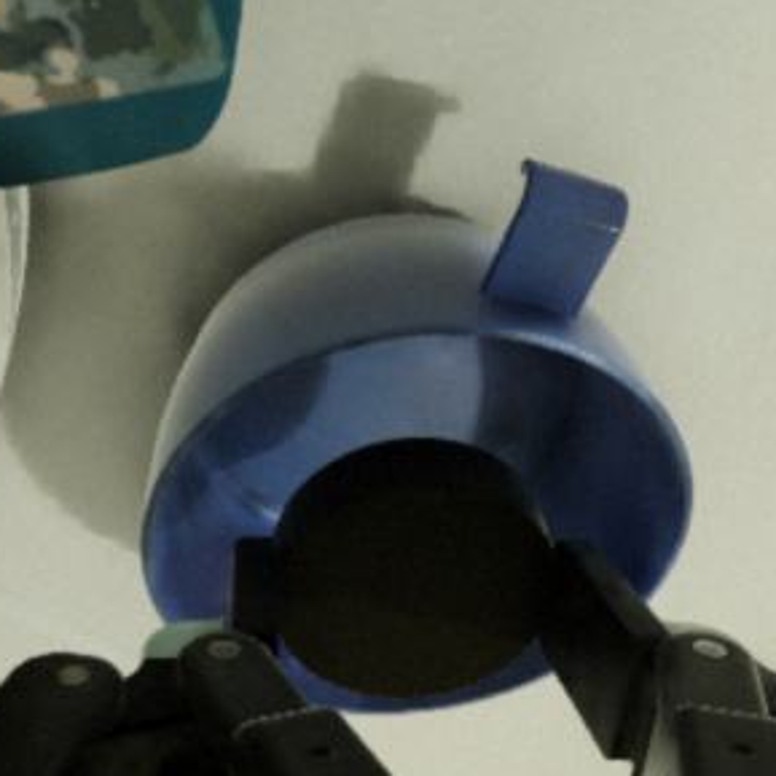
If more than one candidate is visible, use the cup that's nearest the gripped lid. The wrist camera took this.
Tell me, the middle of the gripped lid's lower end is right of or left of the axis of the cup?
Left
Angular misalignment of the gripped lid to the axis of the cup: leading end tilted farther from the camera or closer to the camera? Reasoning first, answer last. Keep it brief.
If it were straight, the gripped lid would be seen about 46° from end-on
It's seen about 40° from end-on
Its back end leans 46 - 40 = 6° closer to the camera, so its leading end points farther from the camera
=> Farther
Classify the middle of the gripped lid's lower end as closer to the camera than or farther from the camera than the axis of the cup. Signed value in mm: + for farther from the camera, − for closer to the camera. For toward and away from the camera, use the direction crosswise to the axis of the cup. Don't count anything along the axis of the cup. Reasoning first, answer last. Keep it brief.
Leading end at (406, 550), cup at (414, 561)
Gap along the axis ≈ 7.2 mm
Pushed straight in, it lands at (401, 523)
Its miss has a component of 39.9 px closer to the camera
Scale that way ≈ 3.65 px/mm
Offset = 39.9 / 3.65 = 10.9 mm
=> -10.9
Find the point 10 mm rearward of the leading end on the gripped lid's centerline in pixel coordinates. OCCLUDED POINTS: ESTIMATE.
(412, 587)
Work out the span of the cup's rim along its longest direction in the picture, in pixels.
538
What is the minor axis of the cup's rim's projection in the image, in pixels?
366
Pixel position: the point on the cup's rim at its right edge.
(683, 513)
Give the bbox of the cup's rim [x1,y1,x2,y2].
[149, 335, 681, 711]
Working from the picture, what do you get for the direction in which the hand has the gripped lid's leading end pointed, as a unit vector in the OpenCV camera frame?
[-0.04, -0.67, 0.74]
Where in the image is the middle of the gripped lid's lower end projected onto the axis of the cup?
(419, 588)
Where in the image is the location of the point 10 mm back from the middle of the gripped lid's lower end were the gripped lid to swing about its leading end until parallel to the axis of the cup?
(413, 591)
